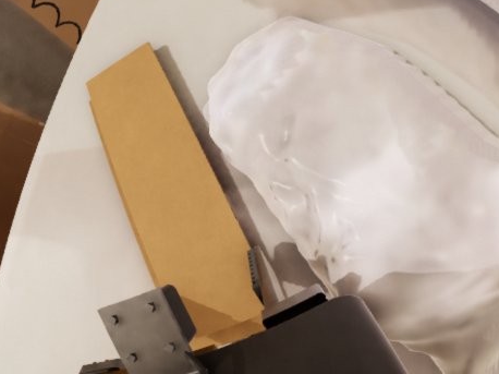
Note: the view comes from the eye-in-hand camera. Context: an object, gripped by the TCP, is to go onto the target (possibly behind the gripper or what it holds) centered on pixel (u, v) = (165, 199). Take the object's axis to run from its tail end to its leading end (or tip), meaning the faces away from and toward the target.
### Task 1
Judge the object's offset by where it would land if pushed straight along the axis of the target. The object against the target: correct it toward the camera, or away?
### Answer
toward the camera

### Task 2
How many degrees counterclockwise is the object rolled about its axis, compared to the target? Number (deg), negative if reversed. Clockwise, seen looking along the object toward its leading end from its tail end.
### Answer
0

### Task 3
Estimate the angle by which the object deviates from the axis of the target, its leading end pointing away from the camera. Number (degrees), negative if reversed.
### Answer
1

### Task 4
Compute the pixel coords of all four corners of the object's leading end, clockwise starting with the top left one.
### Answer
[87, 84], [149, 43], [278, 305], [186, 340]

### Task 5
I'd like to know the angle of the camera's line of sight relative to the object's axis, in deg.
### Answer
24

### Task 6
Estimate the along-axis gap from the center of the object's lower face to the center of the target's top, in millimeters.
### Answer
3.5

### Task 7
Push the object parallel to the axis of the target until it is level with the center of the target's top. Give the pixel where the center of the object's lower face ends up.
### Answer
[167, 180]

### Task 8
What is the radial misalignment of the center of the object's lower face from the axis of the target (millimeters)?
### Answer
13.3
